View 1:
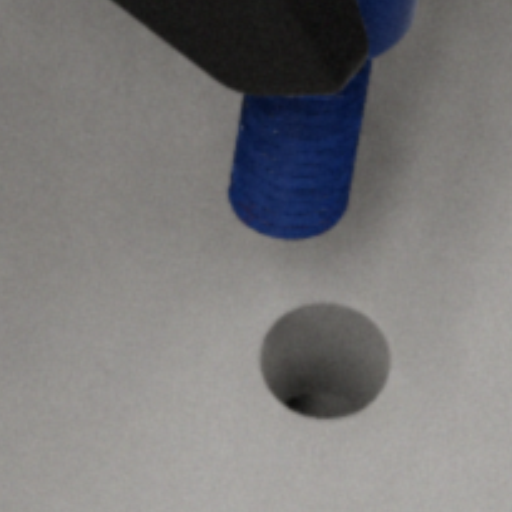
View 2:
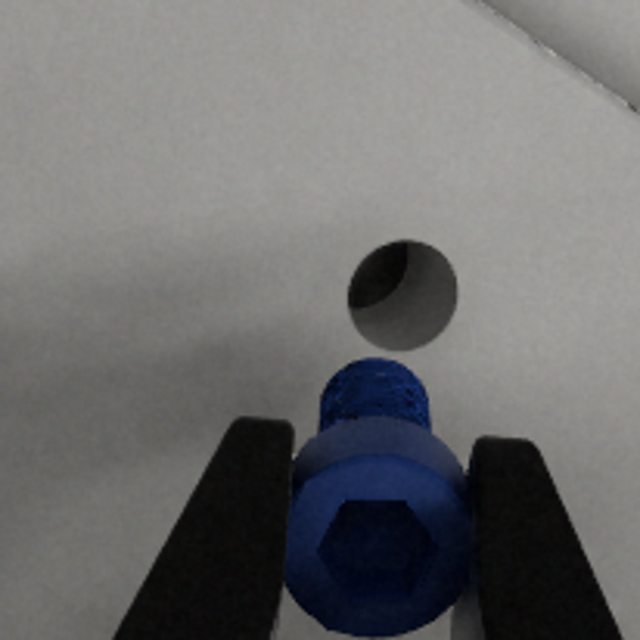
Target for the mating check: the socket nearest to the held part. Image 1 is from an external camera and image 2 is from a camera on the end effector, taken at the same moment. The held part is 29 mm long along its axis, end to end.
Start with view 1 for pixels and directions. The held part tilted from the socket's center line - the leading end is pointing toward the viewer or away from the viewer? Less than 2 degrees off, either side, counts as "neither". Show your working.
If it were straight, the held part would be seen about 28° from end-on
It's seen about 43° from end-on
Its back end leans 43 - 28 = 15° away from the viewer, so its leading end points toward the viewer
So: toward
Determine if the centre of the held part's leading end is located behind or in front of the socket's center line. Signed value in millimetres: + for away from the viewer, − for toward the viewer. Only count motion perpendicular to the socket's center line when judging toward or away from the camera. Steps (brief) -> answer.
View 1: leading end at [287, 200], socket at [325, 359]
View 2: leading end at [374, 406], socket at [403, 296]
Let g be the gap along the axis, d the offset away from view 1's camera, and s the offset to the right in view 1
s ≈ -3.4 mm
In view 1 it looks 10.9 mm out along the axis: 0.46 g + 0.89 d = 10.9
In view 2 it looks 3.7 mm out along the axis: 0.36 g - 0.39 d - 0.85 s = 3.7
Solving: g = 9.9 mm, d = 7.1 mm
So: 7.1
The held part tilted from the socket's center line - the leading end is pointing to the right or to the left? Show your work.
Leading end at [287, 200]
10 mm back along its center line: [303, 102]
If it were straight, that would be at [291, 132]
The difference has a component of 10.0 px to the right
At about 14.53 px/mm, that's 10.0 / 14.53 = 0.7 mm
Its back end leans asin(0.7 / 10) = 4° that way, so its leading end points to the left
So: left
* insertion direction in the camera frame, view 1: [-0.08, 0.43, 0.90]
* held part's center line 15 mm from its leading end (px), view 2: [375, 476]
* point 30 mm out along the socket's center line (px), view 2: [526, 397]
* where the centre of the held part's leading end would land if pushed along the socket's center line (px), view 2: [341, 372]
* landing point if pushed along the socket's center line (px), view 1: [283, 266]
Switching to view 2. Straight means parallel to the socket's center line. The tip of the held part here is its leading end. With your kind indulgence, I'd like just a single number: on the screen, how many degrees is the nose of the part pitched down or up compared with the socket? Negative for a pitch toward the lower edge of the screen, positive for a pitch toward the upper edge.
+2°
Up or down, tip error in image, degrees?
Up 2°
